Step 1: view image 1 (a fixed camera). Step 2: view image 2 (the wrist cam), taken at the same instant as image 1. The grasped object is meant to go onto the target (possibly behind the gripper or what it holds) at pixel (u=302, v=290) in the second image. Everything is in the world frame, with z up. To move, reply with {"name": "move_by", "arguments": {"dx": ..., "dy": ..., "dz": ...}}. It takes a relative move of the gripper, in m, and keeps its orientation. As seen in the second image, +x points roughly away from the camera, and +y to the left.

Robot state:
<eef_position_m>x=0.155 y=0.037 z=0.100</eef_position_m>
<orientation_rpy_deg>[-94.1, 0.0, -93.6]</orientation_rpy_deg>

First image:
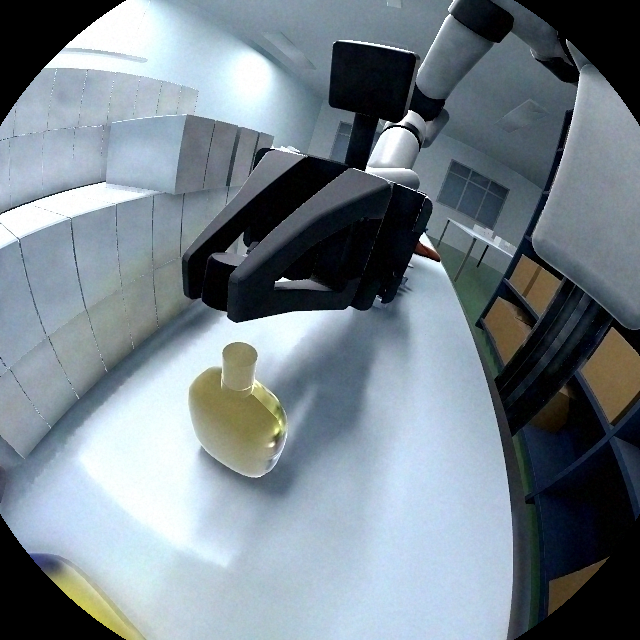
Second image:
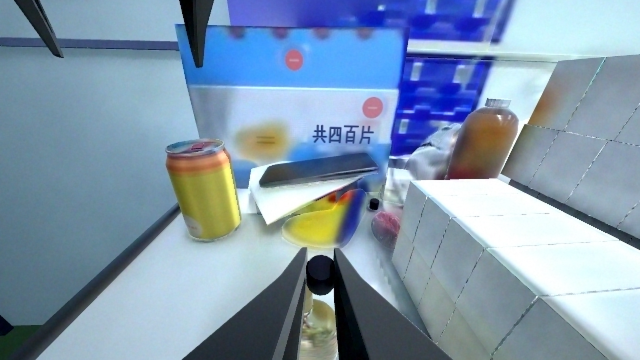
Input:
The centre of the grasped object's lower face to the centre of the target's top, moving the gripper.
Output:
{"name": "move_by", "arguments": {"dx": 0.004, "dy": 0.010, "dz": -0.013}}
